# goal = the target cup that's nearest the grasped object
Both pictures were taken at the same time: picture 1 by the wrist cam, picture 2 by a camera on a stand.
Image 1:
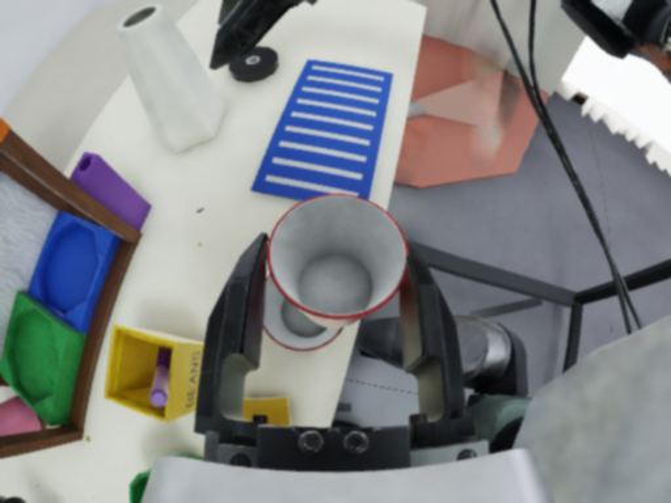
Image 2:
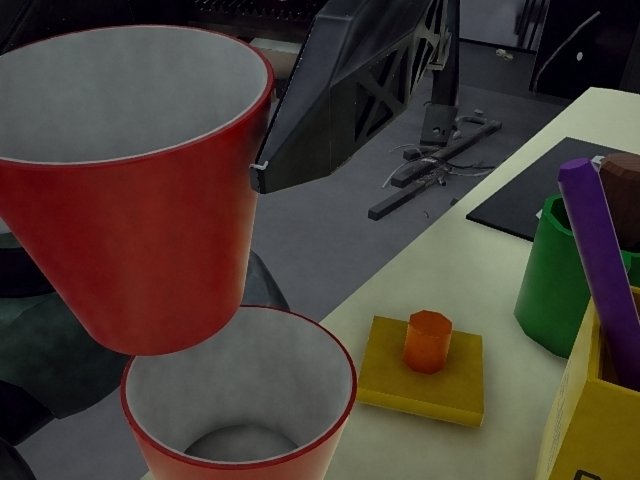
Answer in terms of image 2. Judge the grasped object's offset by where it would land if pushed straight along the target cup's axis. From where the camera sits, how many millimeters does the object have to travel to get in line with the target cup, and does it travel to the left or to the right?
16.5 mm, to the right
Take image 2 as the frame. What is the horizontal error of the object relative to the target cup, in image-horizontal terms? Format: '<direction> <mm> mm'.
left 16.5 mm
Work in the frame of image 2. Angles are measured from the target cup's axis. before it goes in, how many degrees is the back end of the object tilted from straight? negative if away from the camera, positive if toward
+9.3°
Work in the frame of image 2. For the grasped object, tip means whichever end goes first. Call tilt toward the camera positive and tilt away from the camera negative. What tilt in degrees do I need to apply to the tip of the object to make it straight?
+9.3°
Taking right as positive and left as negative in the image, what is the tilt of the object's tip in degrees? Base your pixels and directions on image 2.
5.7°
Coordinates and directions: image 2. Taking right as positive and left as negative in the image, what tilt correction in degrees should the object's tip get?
-5.7°
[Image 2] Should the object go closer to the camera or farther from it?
Closer
